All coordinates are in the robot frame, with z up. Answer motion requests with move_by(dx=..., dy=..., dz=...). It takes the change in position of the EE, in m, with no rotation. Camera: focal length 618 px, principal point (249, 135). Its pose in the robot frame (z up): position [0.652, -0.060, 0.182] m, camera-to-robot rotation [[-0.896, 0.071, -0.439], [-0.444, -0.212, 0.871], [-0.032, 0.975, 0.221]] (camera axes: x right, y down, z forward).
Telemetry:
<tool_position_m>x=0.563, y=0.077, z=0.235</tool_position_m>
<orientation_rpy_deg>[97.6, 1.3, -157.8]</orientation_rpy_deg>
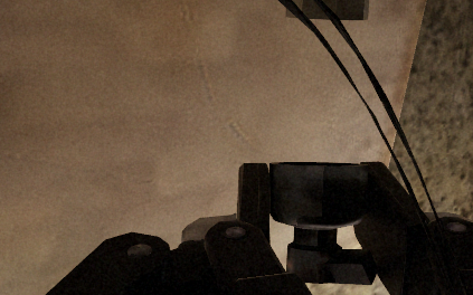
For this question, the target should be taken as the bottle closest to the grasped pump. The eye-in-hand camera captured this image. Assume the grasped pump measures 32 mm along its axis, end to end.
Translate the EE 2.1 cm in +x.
move_by(dx=0.021, dy=0.000, dz=0.000)
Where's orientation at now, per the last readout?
[97.6, 1.3, -157.8]
